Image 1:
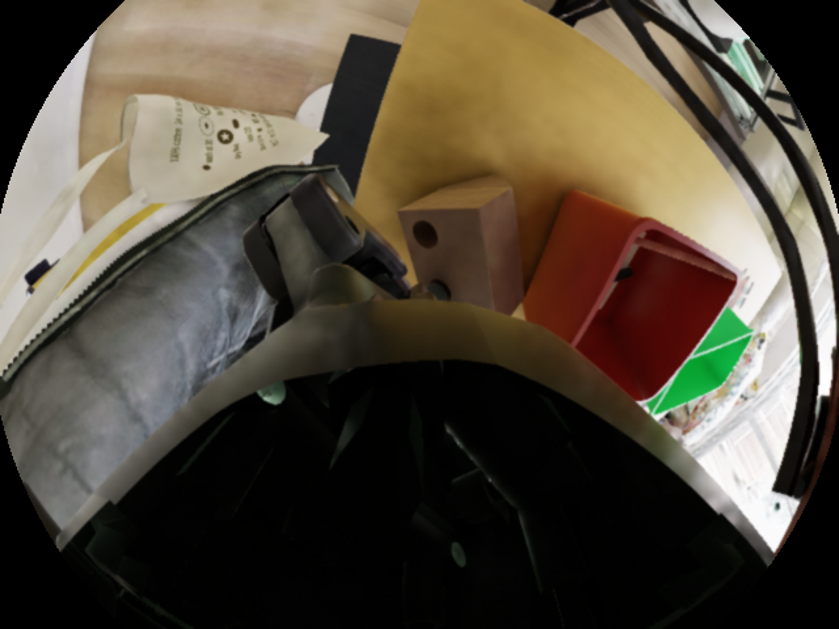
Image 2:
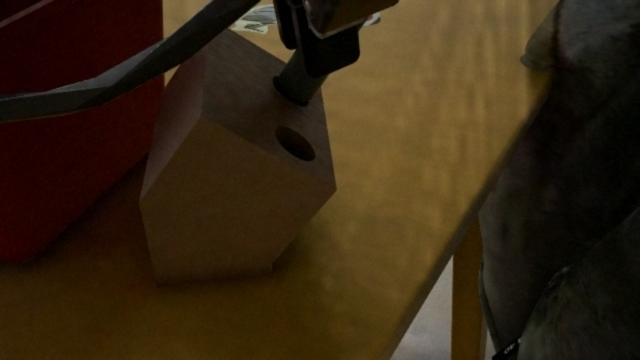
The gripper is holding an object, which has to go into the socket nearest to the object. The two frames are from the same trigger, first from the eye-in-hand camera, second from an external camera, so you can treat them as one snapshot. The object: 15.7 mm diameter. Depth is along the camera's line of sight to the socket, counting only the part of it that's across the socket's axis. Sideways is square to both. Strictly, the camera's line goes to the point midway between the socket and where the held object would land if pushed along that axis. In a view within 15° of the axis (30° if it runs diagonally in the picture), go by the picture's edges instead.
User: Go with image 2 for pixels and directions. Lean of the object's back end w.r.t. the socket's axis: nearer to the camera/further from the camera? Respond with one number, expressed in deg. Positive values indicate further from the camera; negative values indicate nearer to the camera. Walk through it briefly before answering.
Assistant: If it were straight, the object would be seen about 68° from end-on
It's seen about 64° from end-on
Its back end leans 68 - 64 = 4° nearer to the camera, so its leading end points further from the camera
Answer: -4

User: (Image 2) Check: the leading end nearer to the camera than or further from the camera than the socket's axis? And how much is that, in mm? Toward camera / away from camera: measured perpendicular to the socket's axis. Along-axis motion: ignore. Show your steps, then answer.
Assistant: Image 2: leading end at x=294, y=89, socket at x=290, y=91
Image 1: leading end at x=437, y=293, socket at x=439, y=291
Let g be the gap along the axis, d the offset away from image 2's camera, and s the offset to the right in image 2
s ≈ 0.7 mm
In image 2 it looks 1.4 mm out along the axis: 0.92 g + 0.38 d = 1.4
In image 1 it looks 0.1 mm across the axis (down is positive): 0.51 d - 0.86 s = 0.1
Solving: g = 1.0 mm, d = 1.4 mm
Answer: 1.4 mm further

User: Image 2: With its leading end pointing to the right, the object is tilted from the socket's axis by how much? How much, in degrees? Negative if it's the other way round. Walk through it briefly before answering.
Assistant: Leading end at x=294, y=89
10 mm back along its center line: x=307, y=70
If it were straight, that would be at x=309, y=70
The difference has a component of 1.7 px to the left
At about 2.6 px/mm, that's 1.7 / 2.6 = 0.7 mm
Its back end leans asin(0.7 / 10) = 4° that way, so its leading end points to the right
Answer: 4
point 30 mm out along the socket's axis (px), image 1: x=408, y=319
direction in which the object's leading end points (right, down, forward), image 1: [0.56, -0.54, 0.63]
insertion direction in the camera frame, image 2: [-0.58, 0.68, 0.44]
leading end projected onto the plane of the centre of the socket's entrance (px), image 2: x=293, y=91
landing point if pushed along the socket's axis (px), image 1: x=438, y=292
